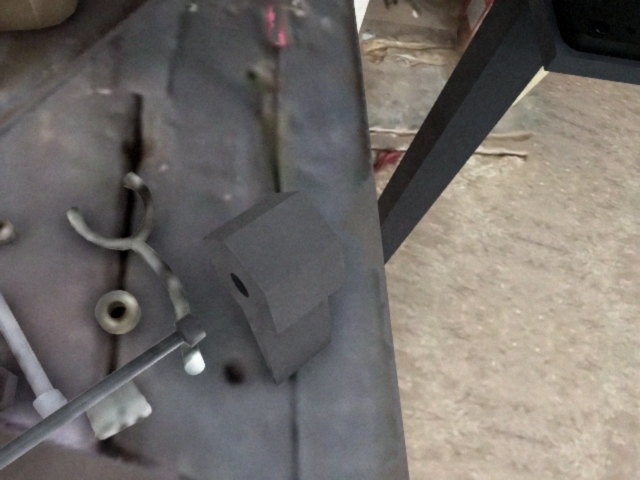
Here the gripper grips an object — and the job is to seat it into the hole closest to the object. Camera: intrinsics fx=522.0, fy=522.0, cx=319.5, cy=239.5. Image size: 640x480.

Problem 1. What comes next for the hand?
Tilt the object's back end 2 degrees away from the camera, pivoting on its leading end. Move the object 2.0 mm up in the image and 7.3 mm away from the camera. Then push it straight in.
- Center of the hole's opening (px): [239, 285]
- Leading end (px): [197, 323]
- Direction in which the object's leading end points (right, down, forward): [0.74, -0.52, 0.44]
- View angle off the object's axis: 80 degrees
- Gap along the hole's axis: 16.4 mm
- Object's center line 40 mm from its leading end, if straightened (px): [45, 430]
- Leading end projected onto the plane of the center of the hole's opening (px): [249, 287]
